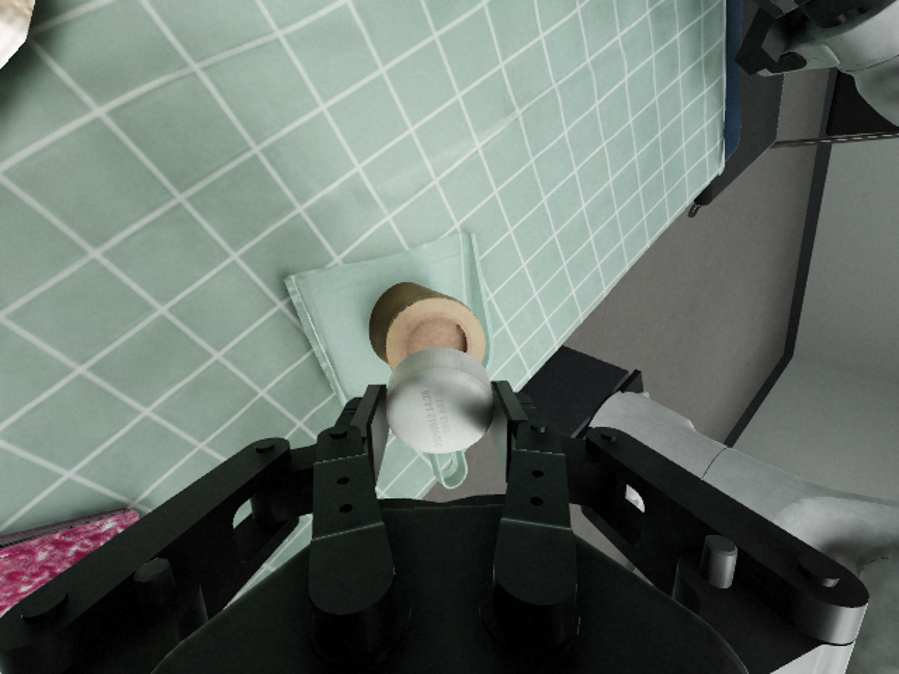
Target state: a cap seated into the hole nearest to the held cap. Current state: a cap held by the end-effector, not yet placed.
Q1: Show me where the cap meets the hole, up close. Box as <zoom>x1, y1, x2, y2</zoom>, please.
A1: <zoom>330, 250, 580, 500</zoom>
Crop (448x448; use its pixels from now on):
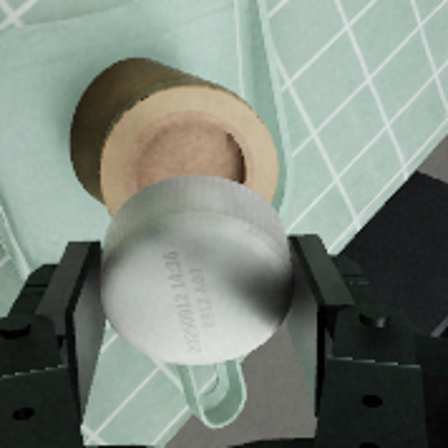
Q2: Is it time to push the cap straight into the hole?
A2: No. Tilt the cap's rear end 7 deg to the right and 14 deg toward the viewer, pivoting on its leading end. Shift the cap 3 mm to the right and 15 mm away from the viewer. Then guide it straight in.
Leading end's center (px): (196, 251)
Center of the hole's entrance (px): (189, 174)
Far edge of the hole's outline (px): (201, 226)
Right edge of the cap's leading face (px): (287, 236)
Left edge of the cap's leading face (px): (106, 265)
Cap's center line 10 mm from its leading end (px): (196, 280)
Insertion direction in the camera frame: [-0.11, -0.28, 0.96]
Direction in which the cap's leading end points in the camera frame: [-0.04, -0.52, 0.86]
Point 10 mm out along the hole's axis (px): (191, 182)
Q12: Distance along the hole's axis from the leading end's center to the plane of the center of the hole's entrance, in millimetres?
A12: Can't tell exactly at this size: probably 96 to 123 mm. A closer look would help.
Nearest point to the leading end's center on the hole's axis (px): (223, 306)
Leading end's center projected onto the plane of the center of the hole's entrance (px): (172, 138)
